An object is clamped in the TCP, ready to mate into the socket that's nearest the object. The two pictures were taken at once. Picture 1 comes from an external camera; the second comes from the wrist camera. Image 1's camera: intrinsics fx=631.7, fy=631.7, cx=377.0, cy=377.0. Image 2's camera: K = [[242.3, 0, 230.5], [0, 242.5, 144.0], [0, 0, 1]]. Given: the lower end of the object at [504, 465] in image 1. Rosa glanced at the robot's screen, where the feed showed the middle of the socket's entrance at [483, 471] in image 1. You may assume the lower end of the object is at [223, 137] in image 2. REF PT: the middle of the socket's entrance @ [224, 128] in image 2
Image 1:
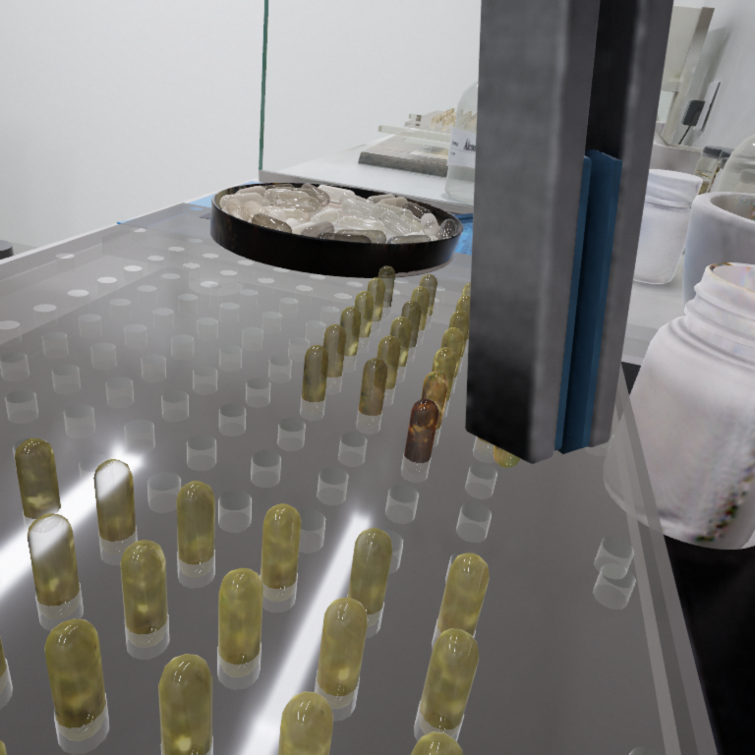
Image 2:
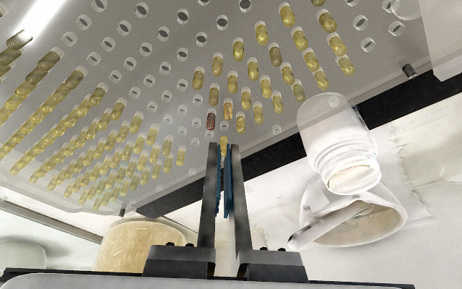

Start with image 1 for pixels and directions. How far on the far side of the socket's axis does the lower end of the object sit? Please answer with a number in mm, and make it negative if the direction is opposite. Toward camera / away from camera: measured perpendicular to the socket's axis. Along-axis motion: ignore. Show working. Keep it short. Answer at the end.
Image 1: leading end at [504, 465], socket at [483, 471]
Image 2: leading end at [223, 137], socket at [224, 128]
Let g be the gap along the axis, d the offset away from image 1's camera, and s the offset to the right in image 1
s ≈ 4.1 mm
In image 1 it looks 2.3 mm out along the axis: 0.84 g + 0.55 d - 0.01 s = 2.3
In image 2 it looks 6.9 mm out along the axis: 0.68 g - 0.44 d + 0.6 s = 6.9
Solving: g = 4.7 mm, d = -2.9 mm
Answer: -2.9
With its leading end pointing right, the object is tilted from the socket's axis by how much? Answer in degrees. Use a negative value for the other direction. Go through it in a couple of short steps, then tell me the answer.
Leading end at [504, 465]
10 mm back along its center line: [514, 426]
If it were straight, that would be at [514, 426]
The difference has a component of 0.2 px left
At about 4.87 px/mm, that's 0.2 / 4.87 = 0.0 mm
Its back end leans asin(0.0 / 10) = 0° that way
Answer: 0
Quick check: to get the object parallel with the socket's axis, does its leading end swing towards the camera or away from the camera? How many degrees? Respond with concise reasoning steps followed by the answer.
If it were straight, the object would be seen about 58° from end-on
It's seen about 58° from end-on
Its back end leans 58 - 58 = 0°
Answer: 0°
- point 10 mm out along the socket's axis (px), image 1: [492, 433]
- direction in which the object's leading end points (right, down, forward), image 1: [-0.12, 0.89, 0.45]
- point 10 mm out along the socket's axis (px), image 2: [223, 137]
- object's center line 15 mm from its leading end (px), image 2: [223, 151]
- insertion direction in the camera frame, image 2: [0.00, -0.72, 0.69]
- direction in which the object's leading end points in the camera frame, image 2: [0.00, -0.72, 0.70]
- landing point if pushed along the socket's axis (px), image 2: [224, 133]
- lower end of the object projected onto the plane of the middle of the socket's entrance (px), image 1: [499, 483]
